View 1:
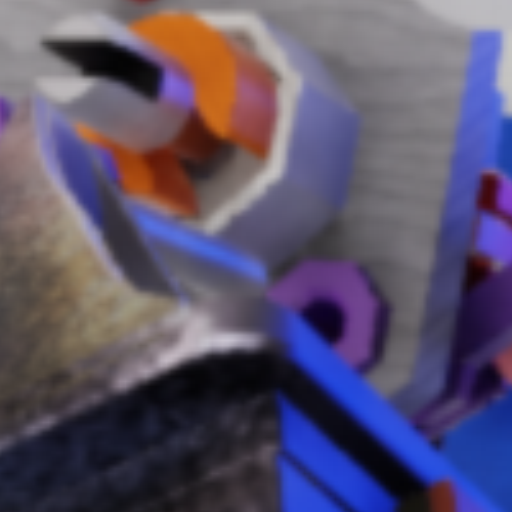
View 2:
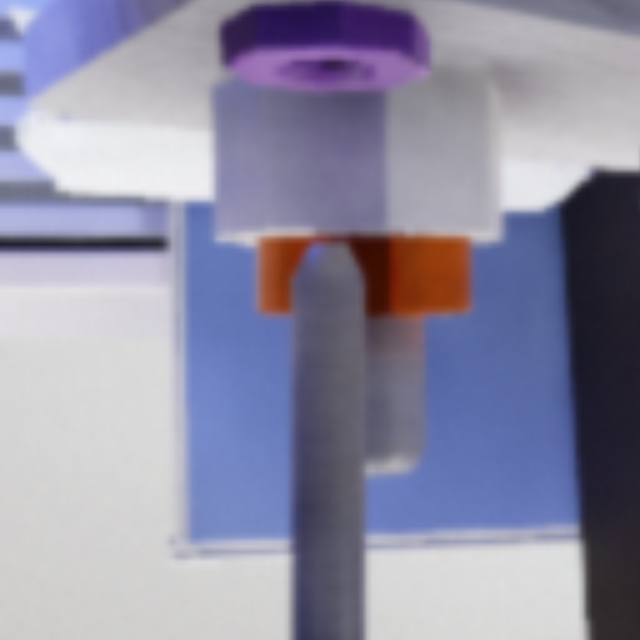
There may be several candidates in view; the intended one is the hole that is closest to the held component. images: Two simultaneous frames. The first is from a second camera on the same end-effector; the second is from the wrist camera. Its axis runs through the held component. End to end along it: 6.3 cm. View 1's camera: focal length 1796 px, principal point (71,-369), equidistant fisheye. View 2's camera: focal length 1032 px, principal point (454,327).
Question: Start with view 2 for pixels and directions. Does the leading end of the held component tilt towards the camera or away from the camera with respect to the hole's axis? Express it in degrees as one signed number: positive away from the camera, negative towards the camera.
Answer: 1

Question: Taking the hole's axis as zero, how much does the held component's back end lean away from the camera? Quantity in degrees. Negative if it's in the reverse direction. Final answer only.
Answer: -1

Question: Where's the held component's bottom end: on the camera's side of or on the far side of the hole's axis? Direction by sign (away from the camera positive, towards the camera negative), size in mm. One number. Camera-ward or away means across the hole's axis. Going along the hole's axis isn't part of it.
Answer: 2.1

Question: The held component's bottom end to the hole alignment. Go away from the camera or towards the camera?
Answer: towards
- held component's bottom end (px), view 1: (254,283)
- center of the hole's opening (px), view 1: (316,323)
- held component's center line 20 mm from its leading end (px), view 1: (173,249)
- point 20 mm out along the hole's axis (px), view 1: (241,290)
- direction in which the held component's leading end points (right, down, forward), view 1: [0.57, 0.49, 0.66]
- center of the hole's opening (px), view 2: (327,72)
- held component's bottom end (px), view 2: (327,244)
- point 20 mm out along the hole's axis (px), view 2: (329,287)
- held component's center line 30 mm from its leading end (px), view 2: (327,559)
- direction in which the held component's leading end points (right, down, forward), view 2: [0.00, -1.00, 0.00]
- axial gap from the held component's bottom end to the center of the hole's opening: 15.9 mm
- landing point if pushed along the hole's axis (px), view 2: (326,76)
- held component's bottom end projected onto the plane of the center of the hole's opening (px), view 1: (313,309)

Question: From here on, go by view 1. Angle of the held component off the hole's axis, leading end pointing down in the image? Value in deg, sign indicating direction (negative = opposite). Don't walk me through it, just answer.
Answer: -1
